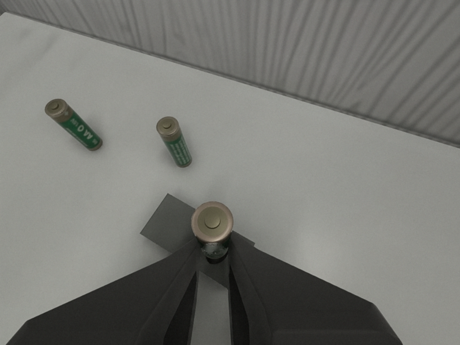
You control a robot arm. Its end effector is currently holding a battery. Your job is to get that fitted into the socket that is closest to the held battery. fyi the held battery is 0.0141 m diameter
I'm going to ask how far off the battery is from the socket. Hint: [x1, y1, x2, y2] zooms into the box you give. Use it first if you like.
[180, 190, 280, 290]
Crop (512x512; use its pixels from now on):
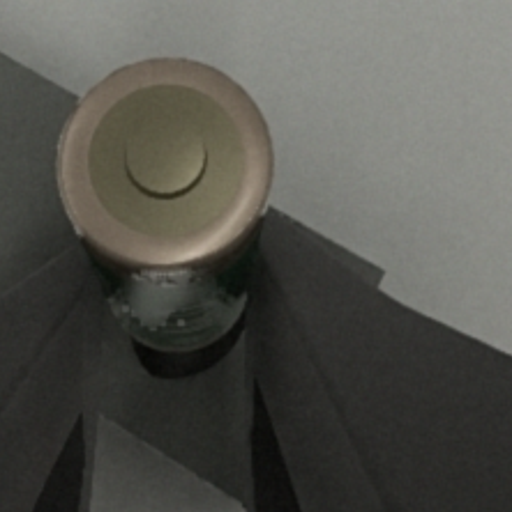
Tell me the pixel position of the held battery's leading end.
(178, 278)
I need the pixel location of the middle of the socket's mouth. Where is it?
(172, 294)
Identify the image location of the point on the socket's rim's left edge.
(93, 295)
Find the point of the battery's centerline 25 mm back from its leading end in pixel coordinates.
(173, 229)
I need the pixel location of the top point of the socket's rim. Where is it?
(174, 214)
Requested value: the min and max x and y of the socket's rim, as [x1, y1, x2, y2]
[93, 214, 251, 378]
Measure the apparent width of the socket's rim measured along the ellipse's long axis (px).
165
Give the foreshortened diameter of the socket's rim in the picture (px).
157
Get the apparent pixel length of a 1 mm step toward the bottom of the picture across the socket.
9.6
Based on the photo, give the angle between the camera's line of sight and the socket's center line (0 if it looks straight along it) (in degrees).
9
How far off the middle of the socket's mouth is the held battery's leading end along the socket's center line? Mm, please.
Can't tell exactly from nearly end-on: about 6 to 21 mm. A side view would settle it.
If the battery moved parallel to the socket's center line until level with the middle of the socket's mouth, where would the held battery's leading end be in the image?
(188, 293)
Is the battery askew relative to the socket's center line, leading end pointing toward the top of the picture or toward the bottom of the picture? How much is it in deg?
2 degrees down
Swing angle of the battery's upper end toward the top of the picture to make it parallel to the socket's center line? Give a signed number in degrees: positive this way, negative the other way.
-2
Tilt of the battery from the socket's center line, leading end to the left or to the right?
left
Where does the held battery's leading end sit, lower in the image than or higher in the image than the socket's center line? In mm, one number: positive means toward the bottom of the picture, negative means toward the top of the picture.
-0.2
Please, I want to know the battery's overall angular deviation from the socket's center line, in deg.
5
